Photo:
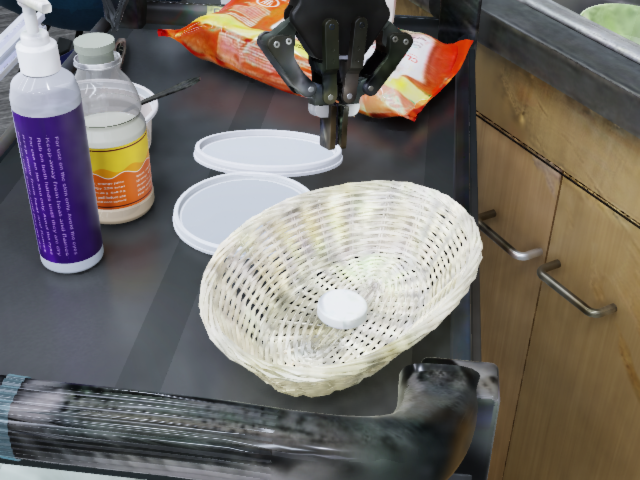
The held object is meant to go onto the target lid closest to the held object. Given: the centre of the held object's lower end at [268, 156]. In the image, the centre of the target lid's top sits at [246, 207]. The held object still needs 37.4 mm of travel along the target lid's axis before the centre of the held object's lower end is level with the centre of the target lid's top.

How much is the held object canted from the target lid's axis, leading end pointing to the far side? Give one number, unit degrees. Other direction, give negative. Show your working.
If it were straight, the held object would be seen about 60° from end-on
It's seen about 75° from end-on
Its back end leans 75 - 60 = 15° to the far side, so its leading end points to the near side
So: -15
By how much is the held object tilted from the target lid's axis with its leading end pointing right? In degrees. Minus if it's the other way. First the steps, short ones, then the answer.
Leading end at [268, 156]
10 mm back along its center line: [268, 144]
If it were straight, that would be at [268, 145]
The difference has a component of 0.6 px right
At about 1.25 px/mm, that's 0.6 / 1.25 = 0.5 mm
Its back end leans asin(0.5 / 10) = 3° that way, so its leading end points left
So: -3
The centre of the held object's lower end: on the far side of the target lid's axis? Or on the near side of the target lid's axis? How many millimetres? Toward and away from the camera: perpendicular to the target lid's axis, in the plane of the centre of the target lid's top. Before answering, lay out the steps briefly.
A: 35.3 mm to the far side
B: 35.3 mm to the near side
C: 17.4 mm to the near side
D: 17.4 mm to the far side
Leading end at [268, 156], target lid at [246, 207]
Gap along the axis ≈ 37.4 mm
Pushed straight on, it lands at [269, 195]
Its miss has a component of 11.3 px to the far side
Scale that way ≈ 0.65 px/mm
Offset = 11.3 / 0.65 = 17.4 mm
So: D
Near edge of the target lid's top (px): [246, 249]
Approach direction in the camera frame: [-0.01, 0.82, 0.57]
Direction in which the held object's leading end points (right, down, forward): [-0.04, 0.94, 0.34]
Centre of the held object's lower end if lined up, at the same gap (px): [244, 167]
